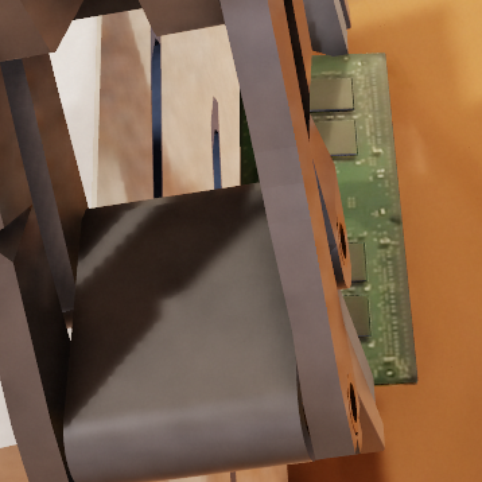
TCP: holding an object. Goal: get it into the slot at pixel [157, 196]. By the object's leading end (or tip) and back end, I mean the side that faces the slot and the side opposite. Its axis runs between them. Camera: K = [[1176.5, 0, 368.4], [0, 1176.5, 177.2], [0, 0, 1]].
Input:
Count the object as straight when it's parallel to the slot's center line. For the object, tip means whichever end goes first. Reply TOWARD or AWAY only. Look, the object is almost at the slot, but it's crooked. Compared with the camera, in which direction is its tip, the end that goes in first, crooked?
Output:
TOWARD

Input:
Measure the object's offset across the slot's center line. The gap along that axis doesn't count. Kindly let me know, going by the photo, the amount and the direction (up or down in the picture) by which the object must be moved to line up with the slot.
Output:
Up, 5.8 mm

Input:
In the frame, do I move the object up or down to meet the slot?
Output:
up

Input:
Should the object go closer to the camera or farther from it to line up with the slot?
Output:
Closer

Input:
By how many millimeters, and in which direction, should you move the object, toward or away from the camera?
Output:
10.5 mm toward the camera

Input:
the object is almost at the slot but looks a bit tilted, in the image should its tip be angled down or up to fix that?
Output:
its tip should be angled down.

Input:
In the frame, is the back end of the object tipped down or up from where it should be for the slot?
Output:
down
